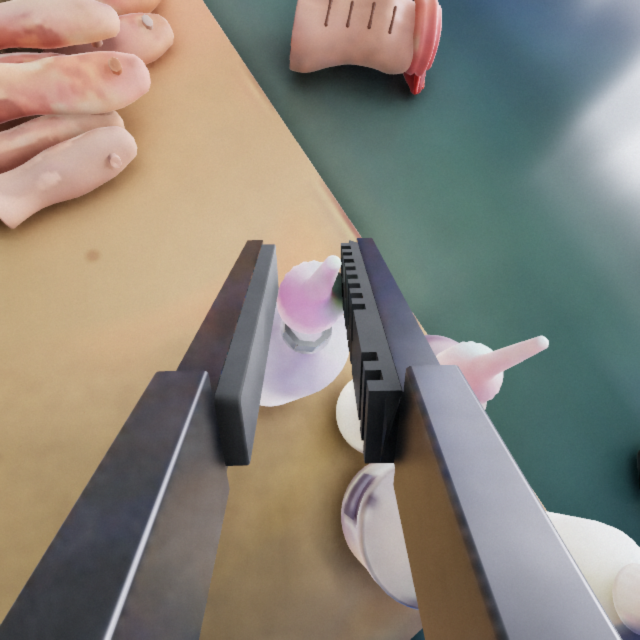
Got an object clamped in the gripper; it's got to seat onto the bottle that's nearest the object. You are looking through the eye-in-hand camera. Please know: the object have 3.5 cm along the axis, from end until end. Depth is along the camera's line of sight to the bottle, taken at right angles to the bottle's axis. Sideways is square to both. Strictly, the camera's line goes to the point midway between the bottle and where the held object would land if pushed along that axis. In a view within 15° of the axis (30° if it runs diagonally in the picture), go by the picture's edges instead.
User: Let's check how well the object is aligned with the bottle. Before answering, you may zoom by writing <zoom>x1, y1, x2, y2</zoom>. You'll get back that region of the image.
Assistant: <zoom>170, 160, 400, 390</zoom>
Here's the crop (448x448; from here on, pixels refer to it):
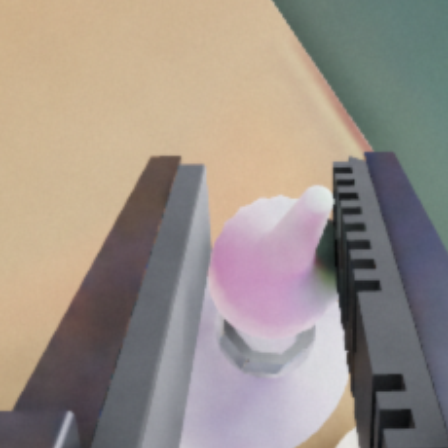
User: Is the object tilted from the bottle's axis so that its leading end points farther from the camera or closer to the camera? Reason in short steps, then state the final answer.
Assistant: Leading end at (270,277)
30 mm back along its center line: (305,213)
If it were straight, that would be at (312,177)
The difference has a component of 34.8 px closer to the camera
At about 9.54 px/mm, that's 34.8 / 9.54 = 3.6 mm
Its rear end leans asin(3.6 / 30) = 7° that way, so its leading end points farther from the camera
Final answer: Farther
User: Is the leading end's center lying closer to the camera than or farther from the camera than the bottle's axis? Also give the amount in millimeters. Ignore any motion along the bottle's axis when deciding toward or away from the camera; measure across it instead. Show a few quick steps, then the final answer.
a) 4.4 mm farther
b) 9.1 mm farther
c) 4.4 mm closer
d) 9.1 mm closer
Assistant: Leading end at (270,277), bottle at (269,318)
Gap along the axis ≈ 2.2 mm
Pushed straight on, it lands at (267,282)
Its miss has a component of 31.8 px farther from the camera
Scale that way ≈ 7.15 px/mm
Offset = 31.8 / 7.15 = 4.4 mm
Final answer: a
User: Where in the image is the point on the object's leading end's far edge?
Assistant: (296,221)
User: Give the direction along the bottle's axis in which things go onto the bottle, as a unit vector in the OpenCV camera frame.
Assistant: [-0.16, 0.28, 0.95]
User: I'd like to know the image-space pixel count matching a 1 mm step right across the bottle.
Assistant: 7.6
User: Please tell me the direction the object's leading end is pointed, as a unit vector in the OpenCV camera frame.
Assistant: [-0.14, 0.16, 0.98]
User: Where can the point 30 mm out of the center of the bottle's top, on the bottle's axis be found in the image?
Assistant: (311,234)
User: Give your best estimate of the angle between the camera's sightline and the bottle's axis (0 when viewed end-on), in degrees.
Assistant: 18
